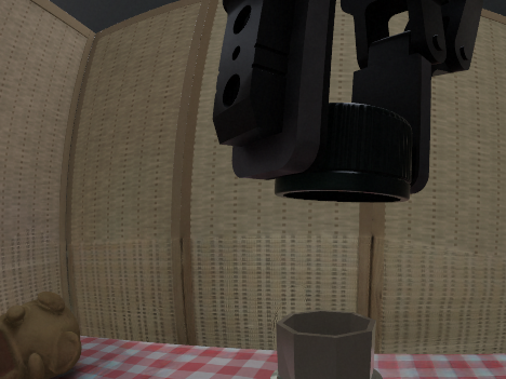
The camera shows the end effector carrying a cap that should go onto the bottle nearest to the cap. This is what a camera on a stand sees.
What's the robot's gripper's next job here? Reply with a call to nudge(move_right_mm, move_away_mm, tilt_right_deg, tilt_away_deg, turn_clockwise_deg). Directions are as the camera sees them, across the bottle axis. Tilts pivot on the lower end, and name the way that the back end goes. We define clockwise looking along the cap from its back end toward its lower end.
nudge(-2.7, 3.4, -1, 1, 0)
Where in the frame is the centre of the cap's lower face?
x=341, y=197
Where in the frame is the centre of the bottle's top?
x=326, y=321
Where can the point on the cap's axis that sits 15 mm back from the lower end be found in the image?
x=345, y=132
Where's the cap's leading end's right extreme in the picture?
x=408, y=201
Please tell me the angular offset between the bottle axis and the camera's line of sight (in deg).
74°
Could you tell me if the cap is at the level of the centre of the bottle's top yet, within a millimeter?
no
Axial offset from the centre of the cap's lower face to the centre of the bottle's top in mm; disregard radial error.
29.2 mm
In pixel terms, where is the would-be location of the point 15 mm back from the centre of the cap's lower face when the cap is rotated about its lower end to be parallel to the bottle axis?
x=344, y=132
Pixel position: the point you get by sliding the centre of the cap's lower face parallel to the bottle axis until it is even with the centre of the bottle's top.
x=338, y=325
